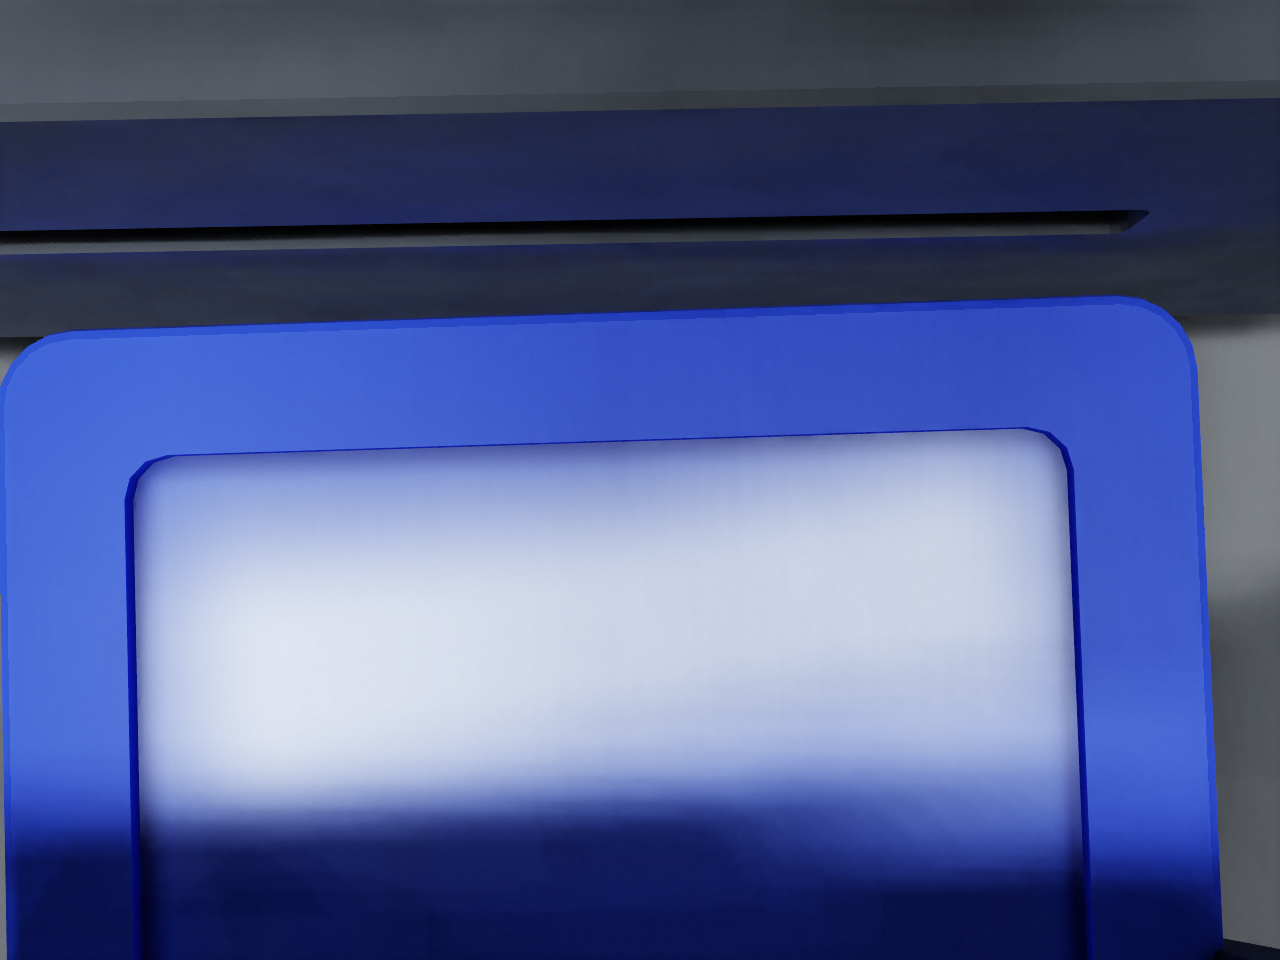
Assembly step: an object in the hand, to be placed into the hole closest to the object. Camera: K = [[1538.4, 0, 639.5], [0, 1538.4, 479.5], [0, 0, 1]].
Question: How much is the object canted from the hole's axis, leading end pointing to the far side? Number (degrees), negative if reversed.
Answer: -2
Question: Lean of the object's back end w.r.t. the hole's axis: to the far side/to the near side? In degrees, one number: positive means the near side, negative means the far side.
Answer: -2
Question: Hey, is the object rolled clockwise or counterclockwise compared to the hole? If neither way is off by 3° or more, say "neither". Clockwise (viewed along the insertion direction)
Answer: neither
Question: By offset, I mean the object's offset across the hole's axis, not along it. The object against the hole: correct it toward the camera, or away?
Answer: toward the camera
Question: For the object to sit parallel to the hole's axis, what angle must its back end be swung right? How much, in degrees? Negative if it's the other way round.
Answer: -1
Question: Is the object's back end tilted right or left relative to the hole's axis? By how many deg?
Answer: right, 1°
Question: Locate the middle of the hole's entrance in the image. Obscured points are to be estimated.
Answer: (491, 234)
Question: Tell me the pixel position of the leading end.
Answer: (593, 315)
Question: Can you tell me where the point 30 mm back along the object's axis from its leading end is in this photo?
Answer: (609, 831)
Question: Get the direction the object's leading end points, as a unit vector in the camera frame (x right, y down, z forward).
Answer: [-0.03, -1.00, 0.04]
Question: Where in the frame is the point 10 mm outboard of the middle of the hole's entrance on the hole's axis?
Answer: (493, 417)
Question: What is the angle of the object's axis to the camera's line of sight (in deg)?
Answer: 82°
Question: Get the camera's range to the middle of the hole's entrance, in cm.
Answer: 8.5 cm
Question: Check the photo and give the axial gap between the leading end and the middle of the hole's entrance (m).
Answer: 0.0033 m
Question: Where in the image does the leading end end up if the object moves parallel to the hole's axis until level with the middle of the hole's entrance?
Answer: (592, 258)
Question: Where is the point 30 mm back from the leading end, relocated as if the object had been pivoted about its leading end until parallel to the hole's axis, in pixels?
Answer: (601, 835)
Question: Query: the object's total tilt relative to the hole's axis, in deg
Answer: 2°
